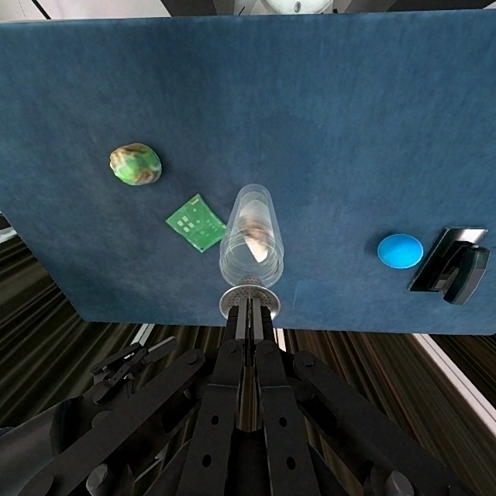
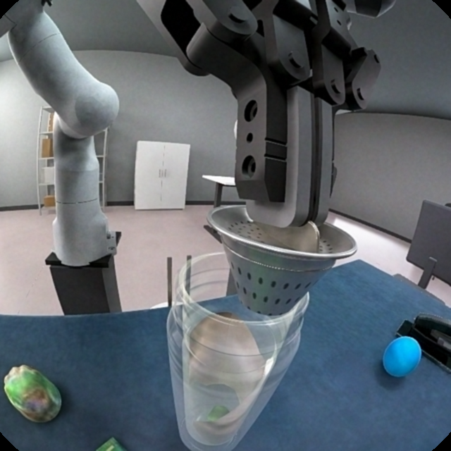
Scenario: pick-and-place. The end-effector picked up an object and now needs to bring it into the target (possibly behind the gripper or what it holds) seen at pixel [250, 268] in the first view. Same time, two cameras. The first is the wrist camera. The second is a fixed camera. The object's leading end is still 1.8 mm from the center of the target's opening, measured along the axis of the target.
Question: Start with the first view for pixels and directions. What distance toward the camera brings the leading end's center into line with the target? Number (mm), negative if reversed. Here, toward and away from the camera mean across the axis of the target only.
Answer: 15.6
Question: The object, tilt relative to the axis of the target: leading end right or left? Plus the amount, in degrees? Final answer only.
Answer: left, 1°
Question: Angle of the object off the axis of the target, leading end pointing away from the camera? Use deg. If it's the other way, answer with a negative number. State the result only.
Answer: 0
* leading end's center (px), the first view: [250, 283]
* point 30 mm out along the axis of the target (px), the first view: [249, 294]
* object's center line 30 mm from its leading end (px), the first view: [249, 310]
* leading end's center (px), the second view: [265, 297]
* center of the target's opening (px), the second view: [243, 279]
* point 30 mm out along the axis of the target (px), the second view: [255, 206]
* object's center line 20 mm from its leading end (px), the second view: [279, 245]
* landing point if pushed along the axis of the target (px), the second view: [264, 301]
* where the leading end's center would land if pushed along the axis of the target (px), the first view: [250, 282]
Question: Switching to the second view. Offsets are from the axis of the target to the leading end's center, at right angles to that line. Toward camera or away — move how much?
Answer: 12.2 mm away from the camera.
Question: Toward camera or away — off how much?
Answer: 12.2 mm toward the camera.
